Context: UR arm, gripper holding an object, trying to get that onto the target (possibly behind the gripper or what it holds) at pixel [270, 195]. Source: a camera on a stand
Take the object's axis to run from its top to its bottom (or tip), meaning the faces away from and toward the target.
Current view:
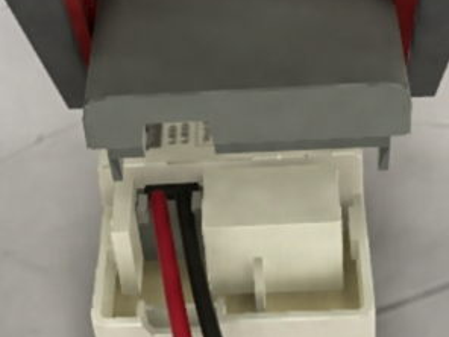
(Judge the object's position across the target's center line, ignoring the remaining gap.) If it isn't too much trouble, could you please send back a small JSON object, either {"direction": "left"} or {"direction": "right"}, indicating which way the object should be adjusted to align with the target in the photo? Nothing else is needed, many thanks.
{"direction": "right"}
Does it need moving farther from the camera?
Yes.
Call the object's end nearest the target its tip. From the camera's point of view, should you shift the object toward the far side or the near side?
The far side
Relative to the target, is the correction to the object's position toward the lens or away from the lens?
Away from the lens
